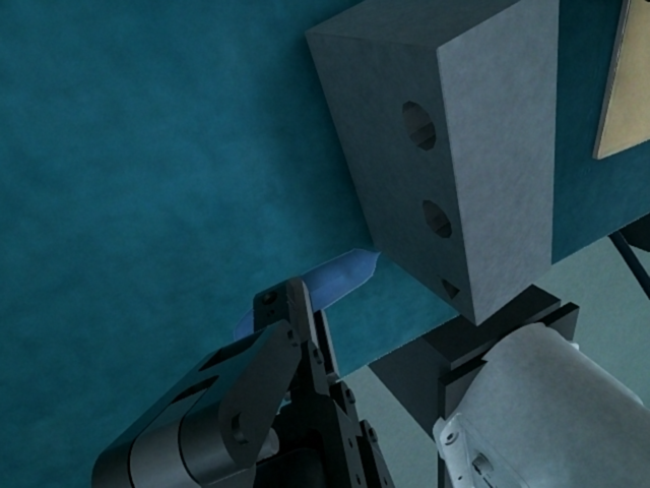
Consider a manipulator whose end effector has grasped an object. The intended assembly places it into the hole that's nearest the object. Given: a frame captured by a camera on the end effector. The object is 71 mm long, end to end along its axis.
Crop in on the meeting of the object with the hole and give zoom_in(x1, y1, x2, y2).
zoom_in(290, 160, 480, 350)
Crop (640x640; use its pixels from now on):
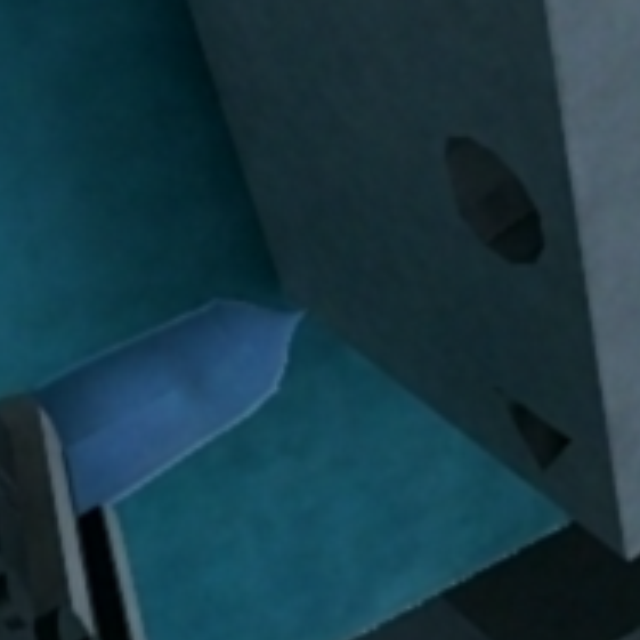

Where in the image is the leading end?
(306, 309)

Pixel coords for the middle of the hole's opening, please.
(490, 202)

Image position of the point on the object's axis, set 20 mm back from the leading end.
(167, 391)

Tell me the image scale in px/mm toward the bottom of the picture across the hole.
8.1

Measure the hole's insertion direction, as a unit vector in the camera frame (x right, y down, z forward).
[0.82, -0.53, 0.22]

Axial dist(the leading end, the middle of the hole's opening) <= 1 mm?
No

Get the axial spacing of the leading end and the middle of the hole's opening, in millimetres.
26

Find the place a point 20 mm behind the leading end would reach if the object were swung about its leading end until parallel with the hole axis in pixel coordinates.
(175, 398)

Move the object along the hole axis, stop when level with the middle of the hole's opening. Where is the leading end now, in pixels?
(469, 199)

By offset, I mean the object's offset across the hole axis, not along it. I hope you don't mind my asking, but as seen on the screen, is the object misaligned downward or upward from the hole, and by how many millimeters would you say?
Upward, 2 mm

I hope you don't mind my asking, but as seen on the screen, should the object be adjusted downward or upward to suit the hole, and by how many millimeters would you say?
Downward, 2 mm

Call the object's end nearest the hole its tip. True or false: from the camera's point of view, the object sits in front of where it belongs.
False

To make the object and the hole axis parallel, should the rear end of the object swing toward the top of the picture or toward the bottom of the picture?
Down

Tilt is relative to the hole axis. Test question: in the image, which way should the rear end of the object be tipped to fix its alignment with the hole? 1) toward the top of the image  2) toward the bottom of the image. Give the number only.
2

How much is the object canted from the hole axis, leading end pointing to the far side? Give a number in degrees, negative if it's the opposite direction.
-11

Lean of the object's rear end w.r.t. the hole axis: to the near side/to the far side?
Far side

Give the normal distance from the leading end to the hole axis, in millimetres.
5
